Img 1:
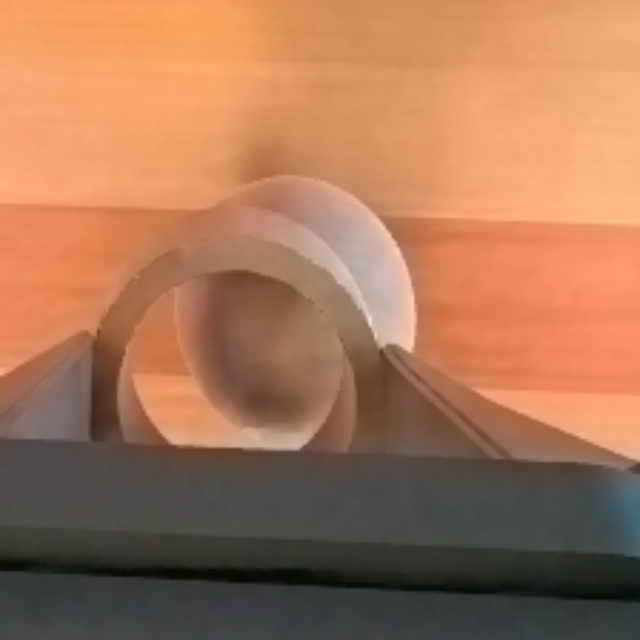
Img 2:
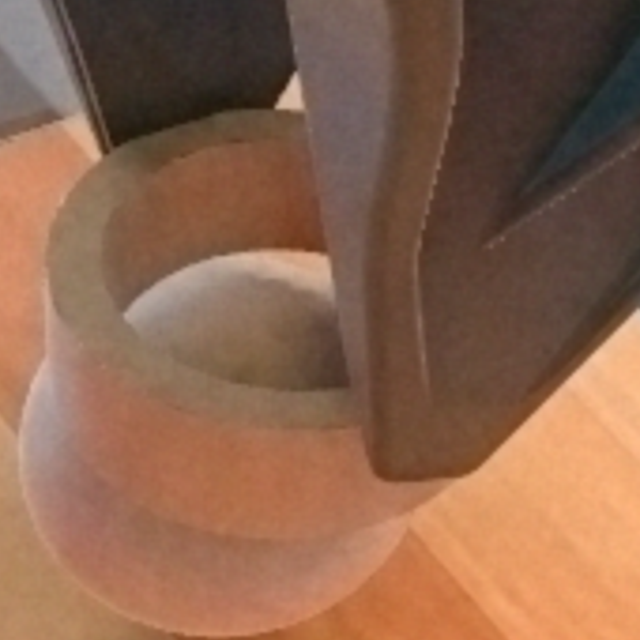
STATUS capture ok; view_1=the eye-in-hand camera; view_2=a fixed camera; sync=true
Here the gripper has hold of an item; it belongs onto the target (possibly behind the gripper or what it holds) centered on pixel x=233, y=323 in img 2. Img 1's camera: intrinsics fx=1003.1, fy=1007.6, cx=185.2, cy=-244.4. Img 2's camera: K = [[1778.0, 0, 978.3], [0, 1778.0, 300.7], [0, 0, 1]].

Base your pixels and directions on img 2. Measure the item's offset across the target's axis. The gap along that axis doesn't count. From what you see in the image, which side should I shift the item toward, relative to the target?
The left
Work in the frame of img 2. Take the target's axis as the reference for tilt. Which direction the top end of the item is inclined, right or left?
It is inclined to the right.
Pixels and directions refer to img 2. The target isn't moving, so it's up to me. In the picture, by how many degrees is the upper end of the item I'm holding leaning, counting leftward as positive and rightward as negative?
-1.7°
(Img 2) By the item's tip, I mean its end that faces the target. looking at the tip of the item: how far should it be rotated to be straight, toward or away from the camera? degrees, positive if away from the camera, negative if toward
+1.8°
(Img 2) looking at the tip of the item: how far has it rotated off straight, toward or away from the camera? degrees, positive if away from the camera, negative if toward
-1.8°
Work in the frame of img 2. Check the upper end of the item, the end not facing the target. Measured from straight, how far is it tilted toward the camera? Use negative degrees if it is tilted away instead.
-1.8°
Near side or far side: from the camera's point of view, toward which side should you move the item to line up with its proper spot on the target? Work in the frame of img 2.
Far side
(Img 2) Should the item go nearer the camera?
No
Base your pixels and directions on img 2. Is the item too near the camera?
Yes
